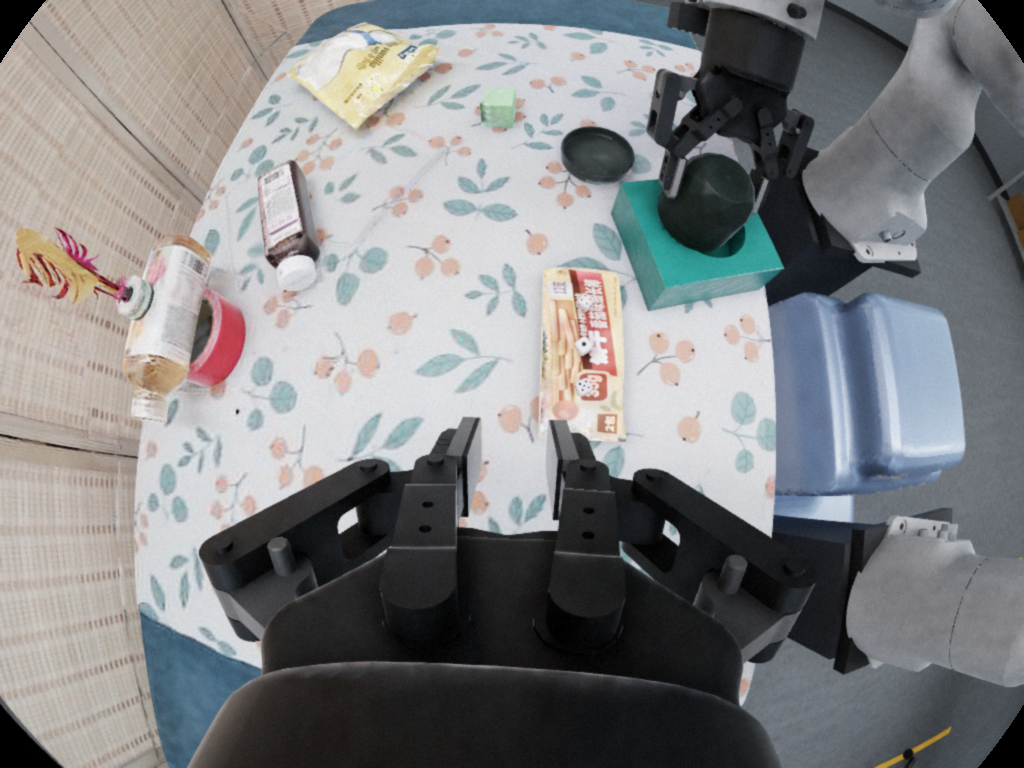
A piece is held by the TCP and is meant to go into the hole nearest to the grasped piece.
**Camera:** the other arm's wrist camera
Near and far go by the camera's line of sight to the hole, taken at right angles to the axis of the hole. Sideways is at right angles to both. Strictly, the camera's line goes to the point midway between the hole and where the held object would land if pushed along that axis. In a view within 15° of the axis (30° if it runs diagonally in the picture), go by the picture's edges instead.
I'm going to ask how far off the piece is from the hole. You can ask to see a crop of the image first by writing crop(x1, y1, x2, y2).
crop(600, 130, 770, 300)
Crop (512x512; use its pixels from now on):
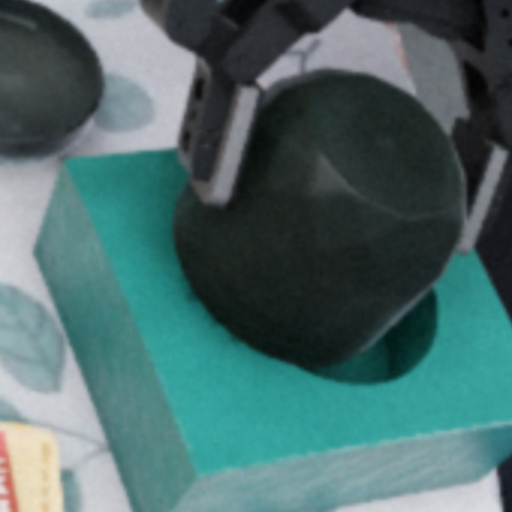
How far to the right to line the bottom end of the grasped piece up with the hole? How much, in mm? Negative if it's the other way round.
14
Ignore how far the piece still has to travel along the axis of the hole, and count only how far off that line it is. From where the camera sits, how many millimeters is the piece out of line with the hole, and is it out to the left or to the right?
14 mm, to the left
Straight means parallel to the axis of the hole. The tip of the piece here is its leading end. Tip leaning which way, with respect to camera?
Away from the camera.
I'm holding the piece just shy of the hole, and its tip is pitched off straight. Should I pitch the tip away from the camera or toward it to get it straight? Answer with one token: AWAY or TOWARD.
TOWARD
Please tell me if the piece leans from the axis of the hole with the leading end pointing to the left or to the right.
left
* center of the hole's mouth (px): [327, 274]
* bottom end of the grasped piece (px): [285, 256]
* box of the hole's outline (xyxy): [208, 174, 437, 384]
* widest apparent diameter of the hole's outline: 256 px
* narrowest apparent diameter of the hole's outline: 176 px
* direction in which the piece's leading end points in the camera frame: [-0.04, 0.11, 0.99]
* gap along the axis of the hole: 5 mm
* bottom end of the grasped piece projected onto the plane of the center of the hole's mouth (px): [280, 264]
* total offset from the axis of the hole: 16 mm
